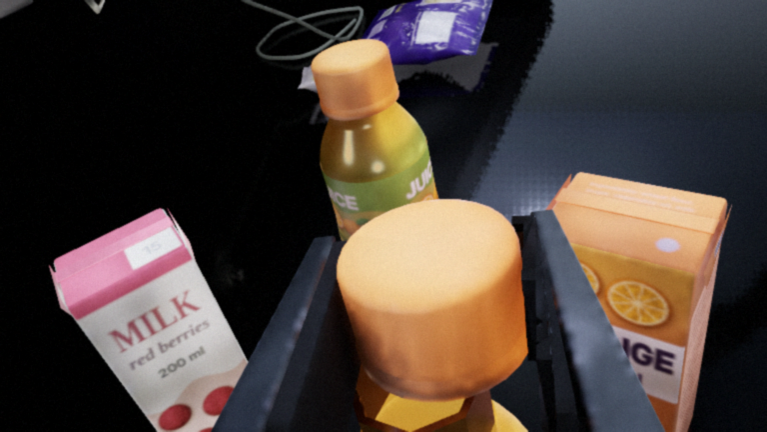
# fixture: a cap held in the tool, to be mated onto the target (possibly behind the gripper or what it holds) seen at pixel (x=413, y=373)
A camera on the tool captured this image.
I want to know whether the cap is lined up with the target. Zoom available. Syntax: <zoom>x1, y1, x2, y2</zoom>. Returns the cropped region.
<zoom>260, 92, 600, 432</zoom>
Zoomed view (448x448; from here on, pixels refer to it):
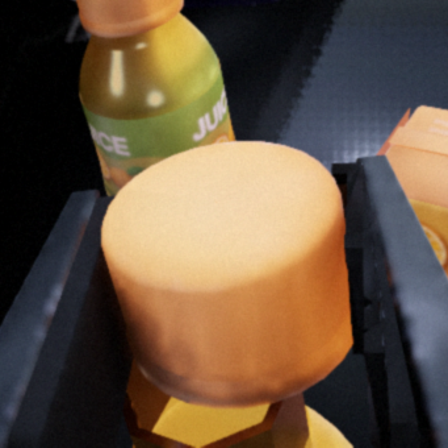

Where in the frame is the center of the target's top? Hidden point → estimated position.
(201, 371)

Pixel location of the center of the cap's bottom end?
(242, 316)

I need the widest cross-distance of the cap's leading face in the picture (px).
231

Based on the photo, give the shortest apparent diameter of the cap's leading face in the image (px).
161

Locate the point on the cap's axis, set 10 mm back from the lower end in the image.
(229, 259)

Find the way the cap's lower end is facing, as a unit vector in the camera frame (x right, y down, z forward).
[0.22, 0.83, 0.52]

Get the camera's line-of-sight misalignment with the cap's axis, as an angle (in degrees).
47

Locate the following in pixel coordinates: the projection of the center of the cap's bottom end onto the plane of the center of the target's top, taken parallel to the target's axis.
(248, 344)

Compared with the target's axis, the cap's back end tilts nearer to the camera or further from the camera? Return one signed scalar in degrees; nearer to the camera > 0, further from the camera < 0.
-5

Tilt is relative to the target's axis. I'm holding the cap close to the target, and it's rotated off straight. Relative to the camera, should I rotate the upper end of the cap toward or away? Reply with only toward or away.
toward

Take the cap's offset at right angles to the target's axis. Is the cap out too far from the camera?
Yes

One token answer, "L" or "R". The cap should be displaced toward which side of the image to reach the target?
L

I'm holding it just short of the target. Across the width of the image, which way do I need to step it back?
To the left.
